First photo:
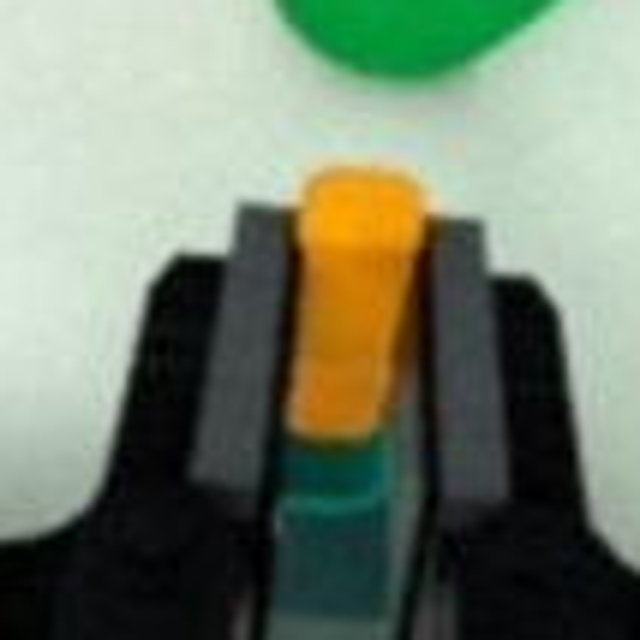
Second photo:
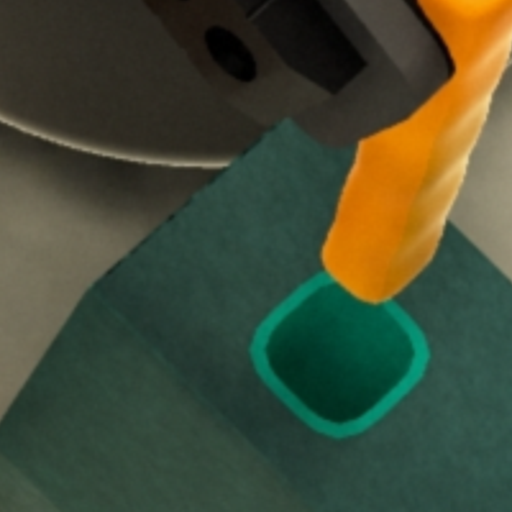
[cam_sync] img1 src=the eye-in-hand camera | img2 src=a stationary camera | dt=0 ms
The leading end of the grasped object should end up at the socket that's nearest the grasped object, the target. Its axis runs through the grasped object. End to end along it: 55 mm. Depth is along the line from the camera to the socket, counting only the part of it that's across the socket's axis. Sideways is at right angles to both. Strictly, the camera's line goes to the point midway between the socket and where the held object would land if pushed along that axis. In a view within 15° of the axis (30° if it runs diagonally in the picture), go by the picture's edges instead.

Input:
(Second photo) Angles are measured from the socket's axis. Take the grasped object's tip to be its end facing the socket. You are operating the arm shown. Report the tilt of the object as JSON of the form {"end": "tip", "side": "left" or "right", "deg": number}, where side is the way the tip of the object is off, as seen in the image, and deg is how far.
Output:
{"end": "tip", "side": "right", "deg": 9}
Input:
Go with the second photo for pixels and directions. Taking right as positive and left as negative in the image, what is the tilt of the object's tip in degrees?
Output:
9°
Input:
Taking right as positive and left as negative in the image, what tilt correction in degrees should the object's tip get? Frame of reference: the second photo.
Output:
-9°
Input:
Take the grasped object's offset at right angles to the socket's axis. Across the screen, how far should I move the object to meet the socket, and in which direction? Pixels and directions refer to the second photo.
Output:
3 mm to the right
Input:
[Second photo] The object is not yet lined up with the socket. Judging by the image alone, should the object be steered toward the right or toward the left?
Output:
Toward the right
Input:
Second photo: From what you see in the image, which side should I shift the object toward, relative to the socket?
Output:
The right
